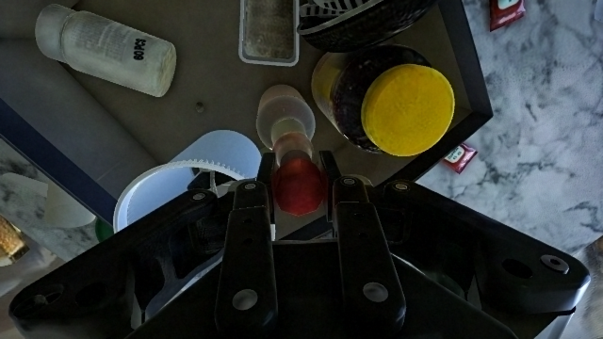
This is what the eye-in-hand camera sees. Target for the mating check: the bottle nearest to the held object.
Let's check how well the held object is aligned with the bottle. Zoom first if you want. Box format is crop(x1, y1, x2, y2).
crop(270, 120, 370, 220)
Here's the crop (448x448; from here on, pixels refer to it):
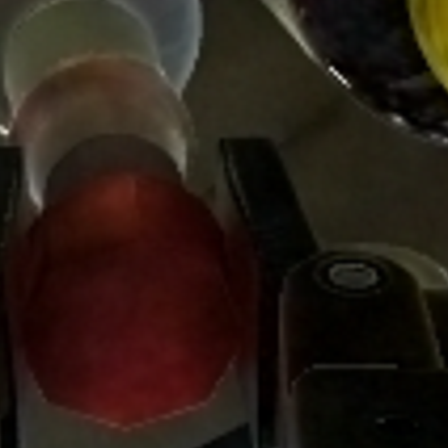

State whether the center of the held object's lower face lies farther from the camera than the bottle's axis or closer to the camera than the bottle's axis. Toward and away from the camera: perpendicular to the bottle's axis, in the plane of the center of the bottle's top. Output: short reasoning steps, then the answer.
Leading end at [124, 265], bottle at [115, 201]
Gap along the axis ≈ 14.1 mm
Pushed straight on, it lands at [113, 218]
Its miss has a component of 16.8 px farther from the camera
Scale that way ≈ 7.27 px/mm
Offset = 16.8 / 7.27 = 2.3 mm
=> Farther

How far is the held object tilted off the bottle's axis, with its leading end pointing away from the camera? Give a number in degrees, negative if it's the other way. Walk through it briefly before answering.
If it were straight, the held object would be seen about 26° from end-on
It's seen about 32° from end-on
Its rear end leans 32 - 26 = 6° farther from the camera, so its leading end points closer to the camera
=> -6
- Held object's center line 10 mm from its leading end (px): [128, 314]
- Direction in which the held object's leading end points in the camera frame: [-0.05, -0.51, 0.86]
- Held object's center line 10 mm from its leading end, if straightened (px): [133, 304]
